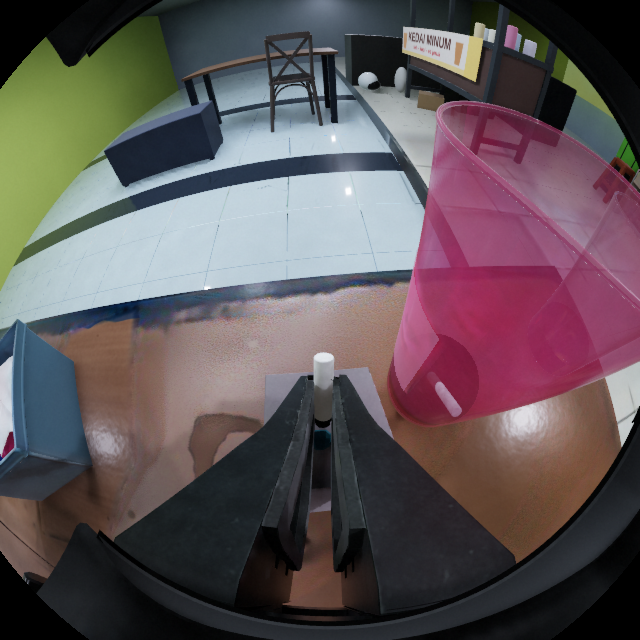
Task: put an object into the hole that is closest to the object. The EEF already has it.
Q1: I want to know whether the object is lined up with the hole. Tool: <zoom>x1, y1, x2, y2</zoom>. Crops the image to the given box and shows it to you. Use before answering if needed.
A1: <zoom>270, 340, 400, 470</zoom>
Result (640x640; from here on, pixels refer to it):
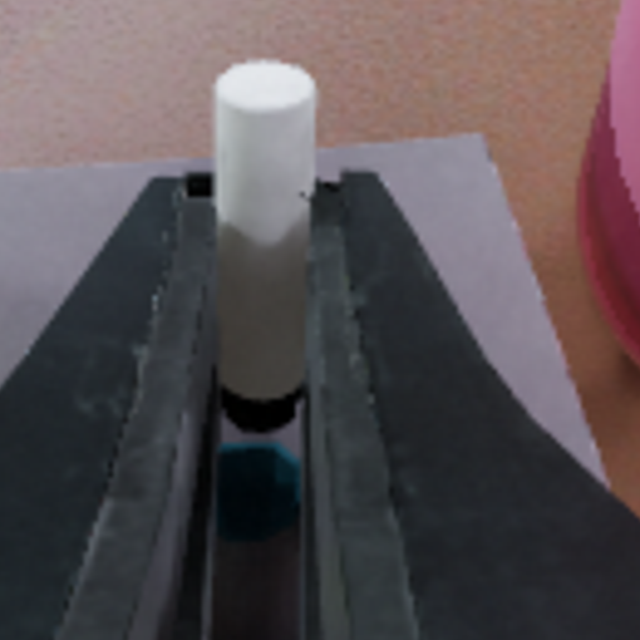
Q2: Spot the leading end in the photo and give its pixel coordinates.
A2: (258, 424)
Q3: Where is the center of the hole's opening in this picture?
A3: (250, 490)
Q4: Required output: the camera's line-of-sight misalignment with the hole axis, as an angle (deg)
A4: 31
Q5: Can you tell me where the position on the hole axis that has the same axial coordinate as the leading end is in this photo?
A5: (252, 443)
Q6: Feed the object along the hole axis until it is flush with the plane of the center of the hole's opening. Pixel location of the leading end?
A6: (257, 471)
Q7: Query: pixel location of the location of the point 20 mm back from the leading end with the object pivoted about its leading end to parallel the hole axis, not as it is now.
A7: (263, 255)
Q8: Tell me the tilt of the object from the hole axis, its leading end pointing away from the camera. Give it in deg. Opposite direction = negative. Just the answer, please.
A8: -13
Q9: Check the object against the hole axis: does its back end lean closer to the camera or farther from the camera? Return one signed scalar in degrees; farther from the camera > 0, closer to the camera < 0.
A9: 13
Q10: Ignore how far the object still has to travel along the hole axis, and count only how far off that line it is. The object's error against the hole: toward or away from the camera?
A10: Away
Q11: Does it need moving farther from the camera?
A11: No.
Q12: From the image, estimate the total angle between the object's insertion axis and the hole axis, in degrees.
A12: 13
